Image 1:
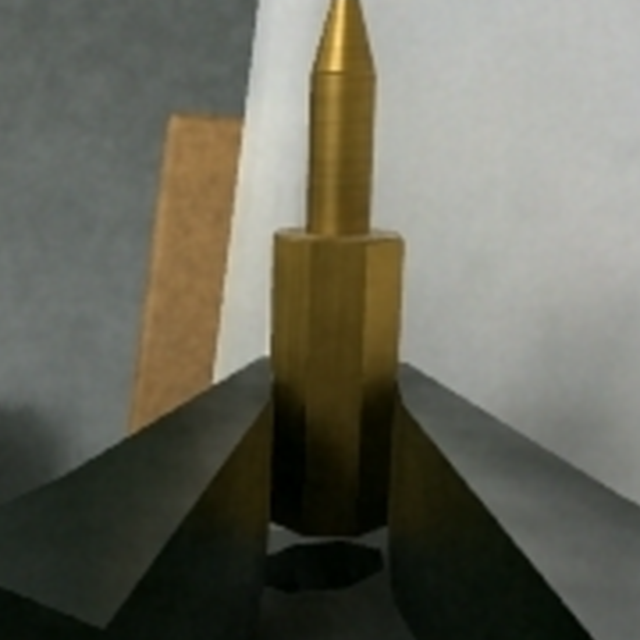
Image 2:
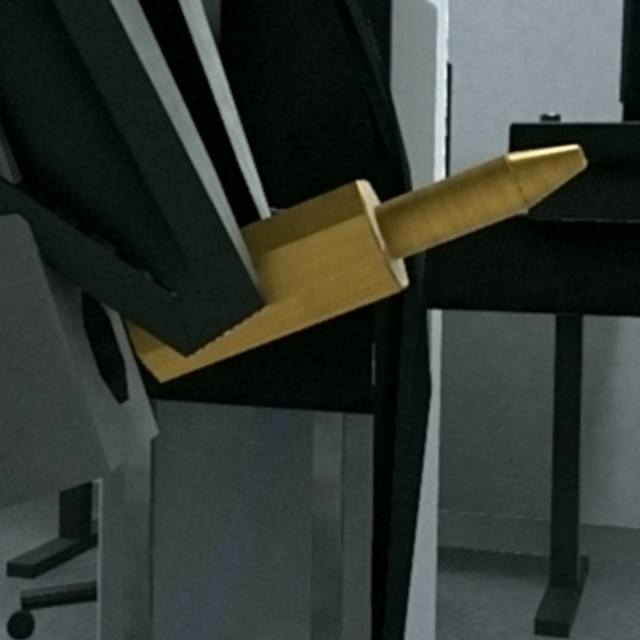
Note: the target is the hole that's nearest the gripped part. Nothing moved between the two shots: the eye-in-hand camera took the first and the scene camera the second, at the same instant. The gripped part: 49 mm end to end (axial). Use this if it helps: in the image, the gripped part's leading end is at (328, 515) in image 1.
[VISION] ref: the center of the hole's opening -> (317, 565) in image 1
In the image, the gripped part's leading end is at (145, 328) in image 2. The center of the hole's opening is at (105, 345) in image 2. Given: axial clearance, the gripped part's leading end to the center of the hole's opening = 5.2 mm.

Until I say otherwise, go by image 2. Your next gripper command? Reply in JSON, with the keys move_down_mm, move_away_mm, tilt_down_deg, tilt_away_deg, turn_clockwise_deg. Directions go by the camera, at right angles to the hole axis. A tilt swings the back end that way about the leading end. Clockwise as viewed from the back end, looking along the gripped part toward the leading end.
{"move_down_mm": 0.4, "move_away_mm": 1.6, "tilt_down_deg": 3, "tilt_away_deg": 8, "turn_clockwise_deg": 0}
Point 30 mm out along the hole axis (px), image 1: (285, 268)
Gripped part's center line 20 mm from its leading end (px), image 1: (335, 317)
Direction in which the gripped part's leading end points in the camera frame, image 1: [-0.02, 0.97, 0.23]
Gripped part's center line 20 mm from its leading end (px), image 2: (314, 261)
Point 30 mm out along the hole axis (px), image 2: (364, 257)
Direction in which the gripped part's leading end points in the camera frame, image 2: [-0.90, 0.36, 0.26]
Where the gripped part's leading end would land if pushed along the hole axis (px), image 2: (100, 343)
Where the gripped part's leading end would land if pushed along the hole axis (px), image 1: (333, 565)
